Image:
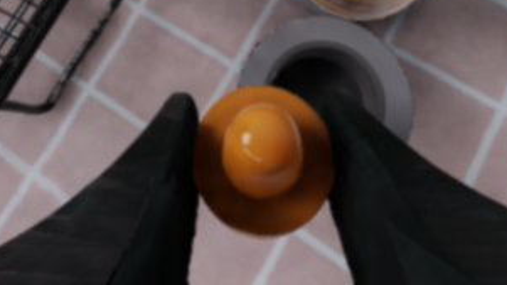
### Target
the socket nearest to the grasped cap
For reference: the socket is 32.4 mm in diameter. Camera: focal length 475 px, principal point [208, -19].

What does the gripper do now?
Swing the grasped cap's back end 9° toward the bottom of the picture, pivoting on its leading end. Move the grasped cap 19.2 mm right and 16.5 mm toward the top of the picture. Then slide it straight in.
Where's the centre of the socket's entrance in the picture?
[323, 100]
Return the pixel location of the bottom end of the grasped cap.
[261, 165]
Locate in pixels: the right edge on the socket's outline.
[378, 100]
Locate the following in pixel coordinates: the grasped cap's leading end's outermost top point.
[259, 99]
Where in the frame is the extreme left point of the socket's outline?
[269, 100]
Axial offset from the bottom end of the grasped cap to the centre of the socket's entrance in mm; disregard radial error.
Hard to tell from nearly end-on: about 23 to 39 mm. A look from the side would help.
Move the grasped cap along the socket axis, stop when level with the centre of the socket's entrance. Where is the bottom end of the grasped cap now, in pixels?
[261, 158]
